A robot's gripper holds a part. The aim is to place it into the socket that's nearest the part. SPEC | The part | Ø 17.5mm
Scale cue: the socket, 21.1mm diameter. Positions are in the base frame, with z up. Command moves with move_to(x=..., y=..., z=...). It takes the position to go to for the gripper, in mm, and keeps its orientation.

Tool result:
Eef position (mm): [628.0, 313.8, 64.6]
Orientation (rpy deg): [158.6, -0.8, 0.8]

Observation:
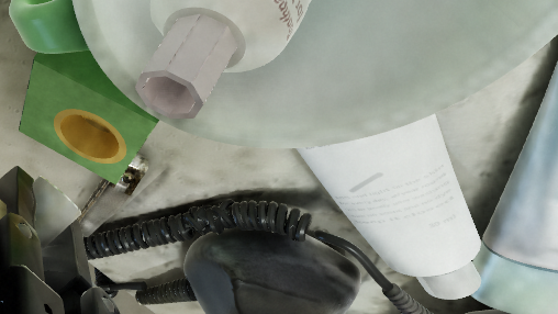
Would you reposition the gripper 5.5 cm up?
move_to(x=628.0, y=313.8, z=119.6)
